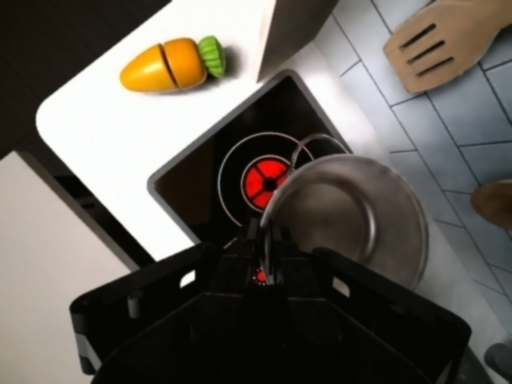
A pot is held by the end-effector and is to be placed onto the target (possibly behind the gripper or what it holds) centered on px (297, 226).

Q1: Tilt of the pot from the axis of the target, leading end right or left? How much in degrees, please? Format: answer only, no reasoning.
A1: 0 deg
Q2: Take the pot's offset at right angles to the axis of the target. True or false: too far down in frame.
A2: False
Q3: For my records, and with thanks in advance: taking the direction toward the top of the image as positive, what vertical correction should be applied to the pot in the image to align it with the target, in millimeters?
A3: -7.1 mm
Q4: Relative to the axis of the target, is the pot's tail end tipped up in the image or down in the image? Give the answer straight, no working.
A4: up
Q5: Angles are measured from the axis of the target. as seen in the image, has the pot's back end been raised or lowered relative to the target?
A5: it's been raised.
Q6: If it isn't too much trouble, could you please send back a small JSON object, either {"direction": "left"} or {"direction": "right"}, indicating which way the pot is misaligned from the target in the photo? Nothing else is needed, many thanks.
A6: {"direction": "right"}
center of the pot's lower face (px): [317, 230]
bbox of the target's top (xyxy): [149, 72, 422, 358]
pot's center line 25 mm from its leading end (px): [329, 235]
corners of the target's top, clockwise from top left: [149, 184], [289, 72], [422, 262], [304, 358]
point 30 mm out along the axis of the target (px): [306, 235]
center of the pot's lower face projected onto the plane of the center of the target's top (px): [304, 220]
